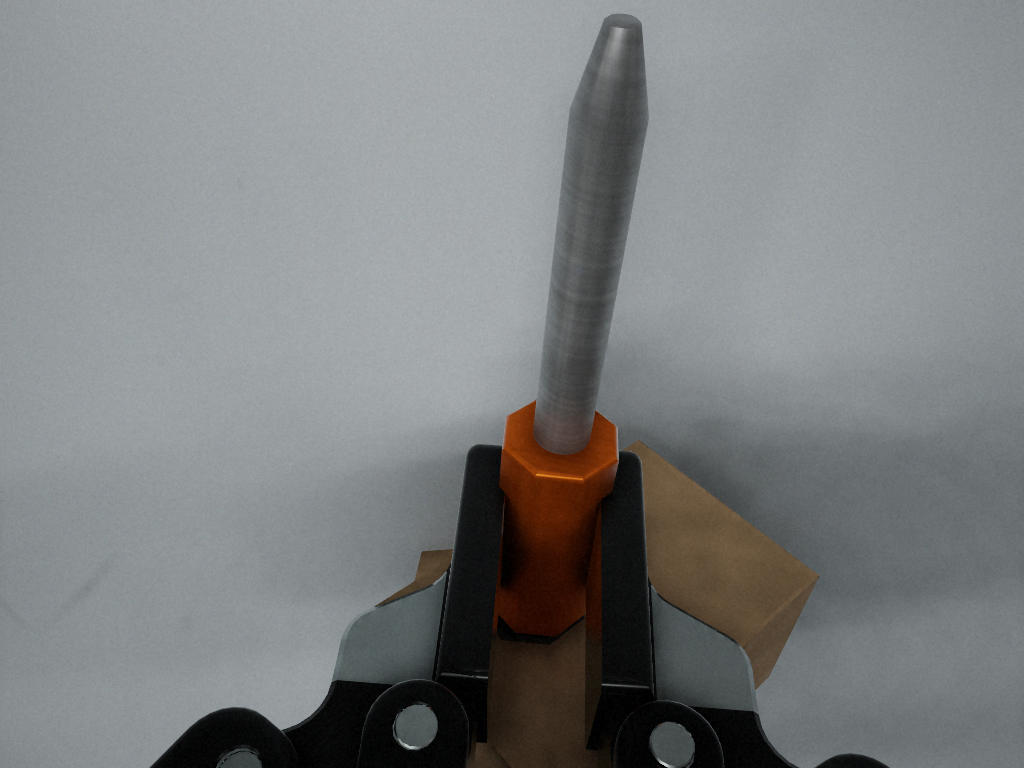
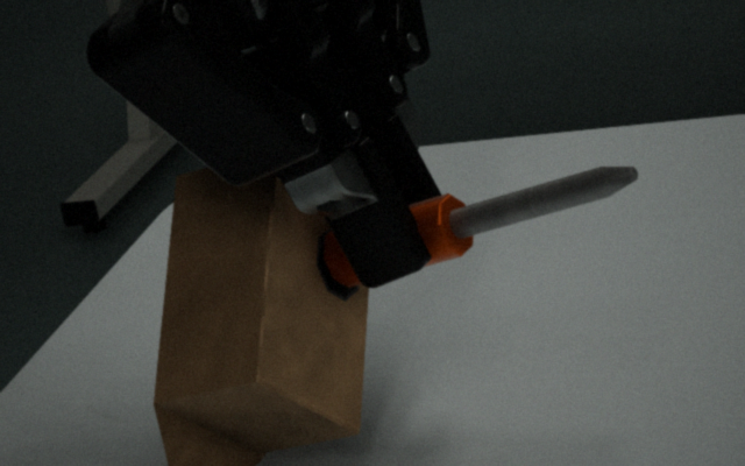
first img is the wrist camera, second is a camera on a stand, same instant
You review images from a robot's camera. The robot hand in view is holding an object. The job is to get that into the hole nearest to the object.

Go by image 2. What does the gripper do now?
Move the object 1.5 mm toward the bottom of the picture and 2.0 mm to the far side. Then push it straight in.
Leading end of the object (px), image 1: [537, 595]
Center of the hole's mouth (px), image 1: [528, 593]
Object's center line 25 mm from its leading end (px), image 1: [551, 502]
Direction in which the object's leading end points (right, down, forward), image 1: [-0.06, 0.74, 0.67]
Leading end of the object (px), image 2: [339, 257]
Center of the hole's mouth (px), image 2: [338, 263]
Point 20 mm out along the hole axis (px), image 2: [397, 249]
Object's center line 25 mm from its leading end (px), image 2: [412, 237]
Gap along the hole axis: 2.2 mm
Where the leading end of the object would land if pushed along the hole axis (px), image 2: [333, 259]
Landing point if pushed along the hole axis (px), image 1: [536, 603]
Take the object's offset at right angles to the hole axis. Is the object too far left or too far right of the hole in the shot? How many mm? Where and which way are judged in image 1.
Right, 1.6 mm
